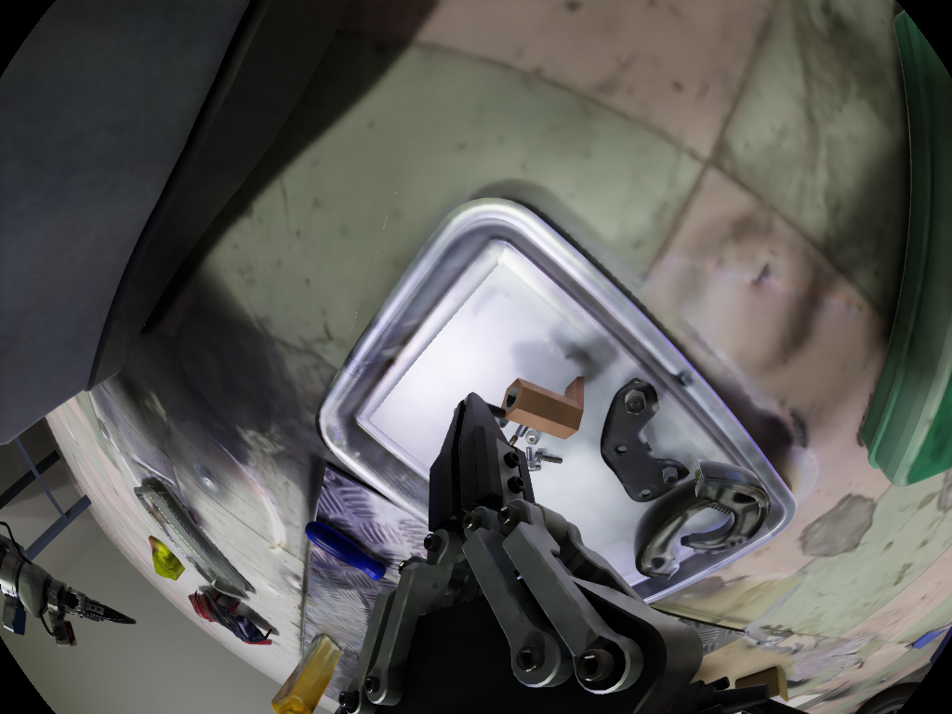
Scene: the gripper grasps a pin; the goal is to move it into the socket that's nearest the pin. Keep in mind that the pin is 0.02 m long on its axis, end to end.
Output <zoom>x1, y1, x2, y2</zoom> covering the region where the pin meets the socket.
<zoom>440, 350, 540, 450</zoom>
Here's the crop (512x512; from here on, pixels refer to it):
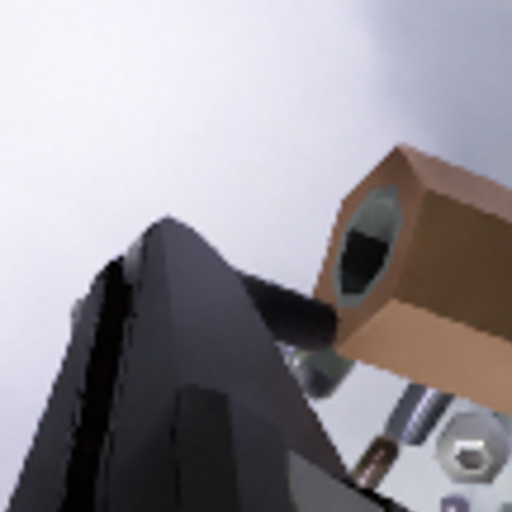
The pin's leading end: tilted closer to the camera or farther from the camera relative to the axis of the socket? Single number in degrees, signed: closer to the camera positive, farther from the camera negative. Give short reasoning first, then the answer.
If it were straight, the pin would be seen about 66° from end-on
It's seen about 54° from end-on
Its rear end leans 66 - 54 = 12° closer to the camera, so its leading end points farther from the camera
So: -12
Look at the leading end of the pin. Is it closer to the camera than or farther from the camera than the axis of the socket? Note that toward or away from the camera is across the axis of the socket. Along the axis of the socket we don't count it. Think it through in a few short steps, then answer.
Leading end at (322,330), socket at (366,246)
Gap along the axis ≈ 3.2 mm
Pushed straight in, it lands at (355,342)
Its miss has a component of 23.7 px closer to the camera
Scale that way ≈ 4.71 px/mm
Offset = 23.7 / 4.71 = 5.0 mm
So: Closer
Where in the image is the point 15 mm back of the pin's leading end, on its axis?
(183,278)
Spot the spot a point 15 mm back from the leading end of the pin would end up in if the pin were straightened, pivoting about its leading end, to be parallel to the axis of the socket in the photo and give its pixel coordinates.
(167,272)
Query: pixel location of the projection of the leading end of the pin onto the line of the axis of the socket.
(335,234)
